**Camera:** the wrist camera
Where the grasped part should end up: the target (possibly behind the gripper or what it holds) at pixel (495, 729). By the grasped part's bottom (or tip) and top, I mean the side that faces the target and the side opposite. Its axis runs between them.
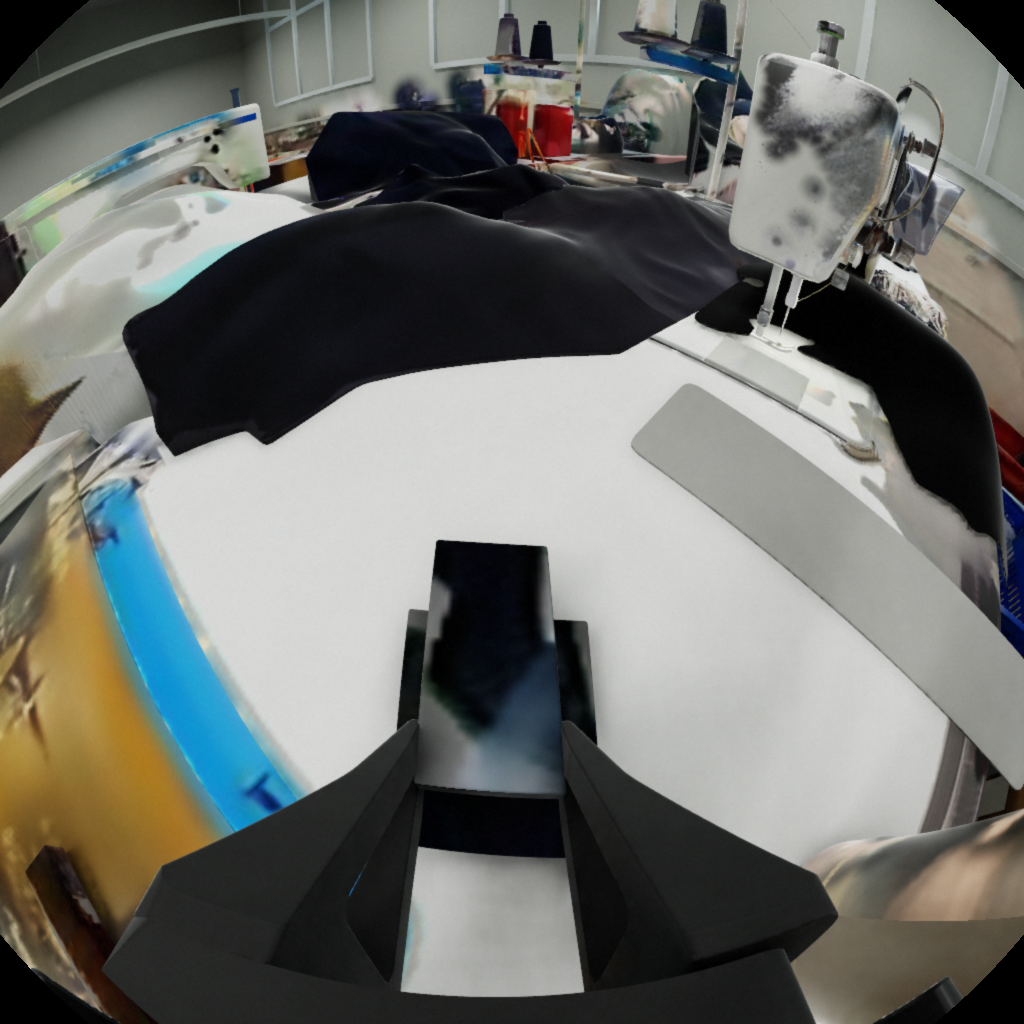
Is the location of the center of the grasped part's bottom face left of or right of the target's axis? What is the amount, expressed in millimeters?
1.1 mm left
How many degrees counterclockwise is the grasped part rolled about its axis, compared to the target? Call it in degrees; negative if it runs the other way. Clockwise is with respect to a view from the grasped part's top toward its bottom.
1
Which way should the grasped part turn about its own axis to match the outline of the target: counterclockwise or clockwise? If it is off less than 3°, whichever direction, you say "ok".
ok
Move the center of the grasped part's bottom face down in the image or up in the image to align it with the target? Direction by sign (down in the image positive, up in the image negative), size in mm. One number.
15.0
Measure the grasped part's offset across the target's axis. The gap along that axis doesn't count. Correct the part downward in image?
Yes
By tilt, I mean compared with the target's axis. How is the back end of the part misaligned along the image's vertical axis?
Tilted up
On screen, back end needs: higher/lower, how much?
Lower, 6°
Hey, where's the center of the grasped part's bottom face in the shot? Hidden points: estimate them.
x=490, y=663
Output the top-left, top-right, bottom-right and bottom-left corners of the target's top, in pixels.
x=408, y=609, x=588, y=612, x=601, y=856, x=384, y=851
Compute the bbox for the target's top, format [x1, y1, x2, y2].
[384, 609, 601, 856]
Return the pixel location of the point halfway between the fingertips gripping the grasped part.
x=490, y=740
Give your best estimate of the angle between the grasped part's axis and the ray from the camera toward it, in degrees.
25
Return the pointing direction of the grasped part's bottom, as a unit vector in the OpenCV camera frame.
[-0.03, 0.70, 0.72]
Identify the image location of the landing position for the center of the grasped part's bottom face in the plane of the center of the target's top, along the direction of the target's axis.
x=492, y=681
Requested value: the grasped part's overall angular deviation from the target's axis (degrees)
6
